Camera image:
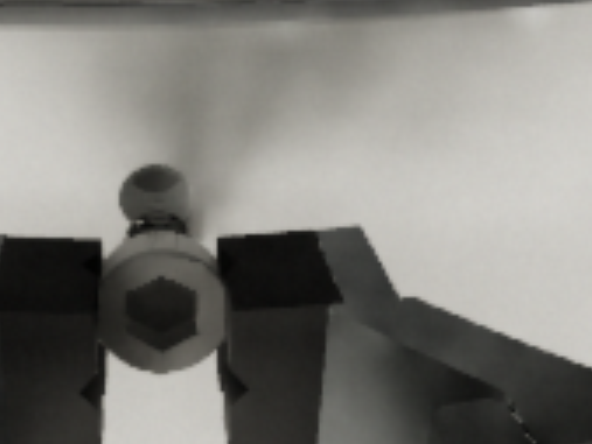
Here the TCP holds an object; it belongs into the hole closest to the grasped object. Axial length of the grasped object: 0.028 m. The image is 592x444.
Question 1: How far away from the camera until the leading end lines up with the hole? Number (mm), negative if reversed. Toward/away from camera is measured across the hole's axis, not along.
-5
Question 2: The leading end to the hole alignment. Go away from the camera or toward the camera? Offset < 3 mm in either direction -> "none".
Toward
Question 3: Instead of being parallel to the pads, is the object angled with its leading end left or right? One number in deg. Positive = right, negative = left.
0
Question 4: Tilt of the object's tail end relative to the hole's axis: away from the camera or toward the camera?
Toward
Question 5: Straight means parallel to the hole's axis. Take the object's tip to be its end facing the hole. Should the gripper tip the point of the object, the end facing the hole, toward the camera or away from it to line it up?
Toward the camera
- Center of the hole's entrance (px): x=155, y=198
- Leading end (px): x=157, y=241
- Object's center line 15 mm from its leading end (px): x=159, y=275
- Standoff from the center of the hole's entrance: 2 mm
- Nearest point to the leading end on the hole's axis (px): x=156, y=204
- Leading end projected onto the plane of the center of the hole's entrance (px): x=157, y=234
